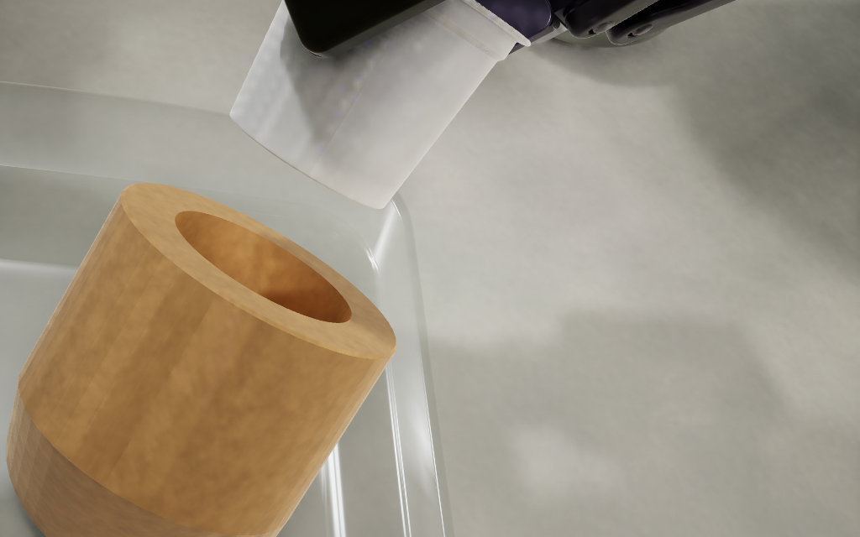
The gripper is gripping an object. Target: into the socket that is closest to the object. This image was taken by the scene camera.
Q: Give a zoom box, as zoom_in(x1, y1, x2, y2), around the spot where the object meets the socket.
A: zoom_in(0, 0, 480, 480)
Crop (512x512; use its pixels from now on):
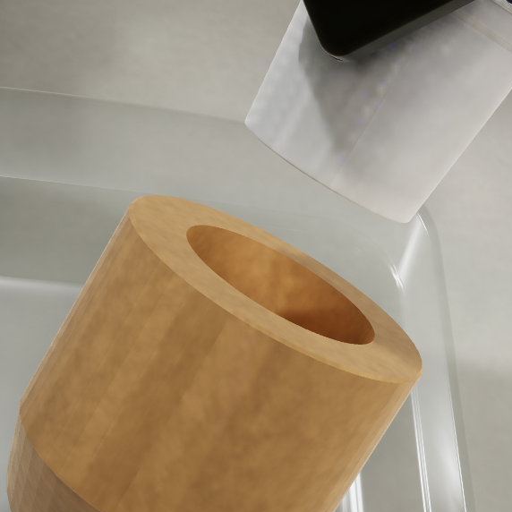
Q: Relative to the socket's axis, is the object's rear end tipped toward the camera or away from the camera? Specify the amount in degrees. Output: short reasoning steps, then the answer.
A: If it were straight, the object would be seen about 80° from end-on
It's seen about 82° from end-on
Its rear end leans 82 - 80 = 2° away from the camera, so its leading end points toward the camera
Answer: 2° away
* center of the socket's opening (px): [282, 283]
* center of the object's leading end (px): [327, 171]
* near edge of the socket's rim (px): [267, 309]
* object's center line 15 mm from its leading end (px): [369, 104]
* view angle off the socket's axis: 75°
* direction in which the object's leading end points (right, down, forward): [-0.53, 0.83, 0.16]
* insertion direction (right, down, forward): [-0.53, 0.83, 0.19]
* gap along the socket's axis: 23.1 mm
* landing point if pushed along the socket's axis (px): [267, 273]
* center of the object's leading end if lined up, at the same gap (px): [343, 181]
